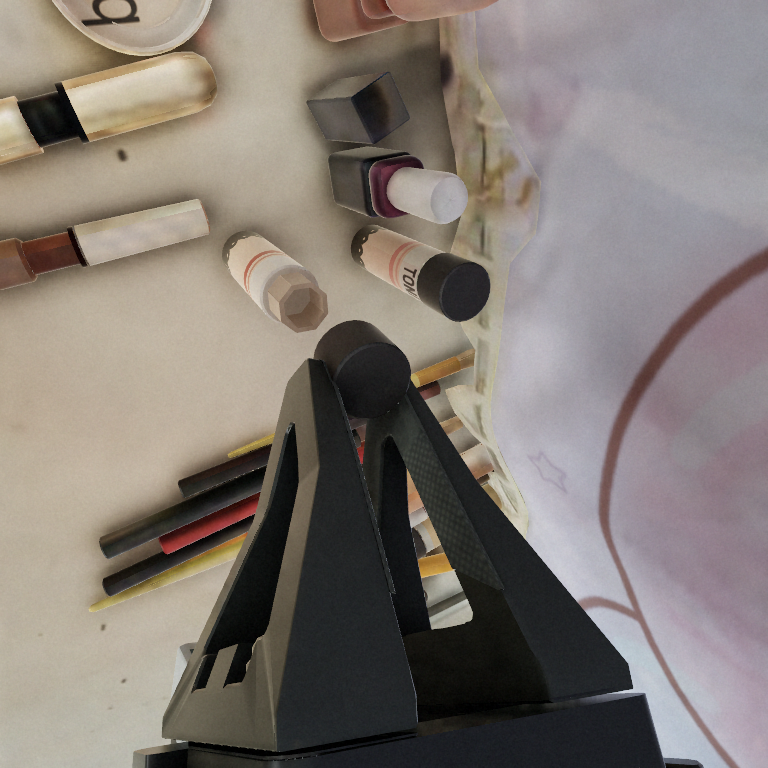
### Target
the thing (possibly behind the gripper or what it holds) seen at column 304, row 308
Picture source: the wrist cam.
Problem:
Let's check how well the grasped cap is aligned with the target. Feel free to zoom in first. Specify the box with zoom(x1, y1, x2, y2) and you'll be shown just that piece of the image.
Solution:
zoom(210, 260, 400, 450)
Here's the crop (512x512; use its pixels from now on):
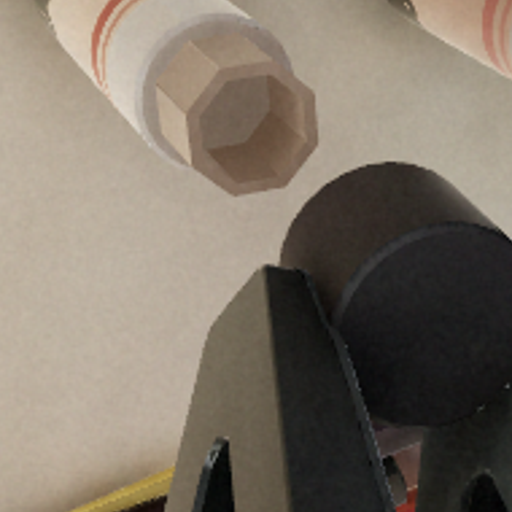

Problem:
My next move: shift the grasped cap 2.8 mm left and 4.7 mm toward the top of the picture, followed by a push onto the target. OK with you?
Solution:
Not yet. Tilt the grasped cap's tail end 3 degrees right, pivoting on its leading end. Then make that move, and slide it straight on.

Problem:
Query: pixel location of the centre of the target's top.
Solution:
(253, 130)

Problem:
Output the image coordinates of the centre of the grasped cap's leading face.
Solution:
(377, 258)

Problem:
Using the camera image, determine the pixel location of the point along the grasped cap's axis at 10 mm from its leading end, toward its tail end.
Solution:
(415, 303)

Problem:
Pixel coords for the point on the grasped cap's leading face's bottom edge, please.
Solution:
(379, 351)

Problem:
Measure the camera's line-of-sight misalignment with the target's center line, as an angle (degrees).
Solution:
25

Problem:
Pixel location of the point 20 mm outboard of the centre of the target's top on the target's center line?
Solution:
(319, 190)

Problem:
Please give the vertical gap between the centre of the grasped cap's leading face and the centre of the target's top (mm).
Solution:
27.5

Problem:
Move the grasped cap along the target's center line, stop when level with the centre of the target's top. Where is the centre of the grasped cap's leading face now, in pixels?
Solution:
(280, 168)

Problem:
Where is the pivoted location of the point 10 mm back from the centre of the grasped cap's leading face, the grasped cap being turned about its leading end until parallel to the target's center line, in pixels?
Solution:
(420, 299)

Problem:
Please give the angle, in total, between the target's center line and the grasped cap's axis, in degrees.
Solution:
4
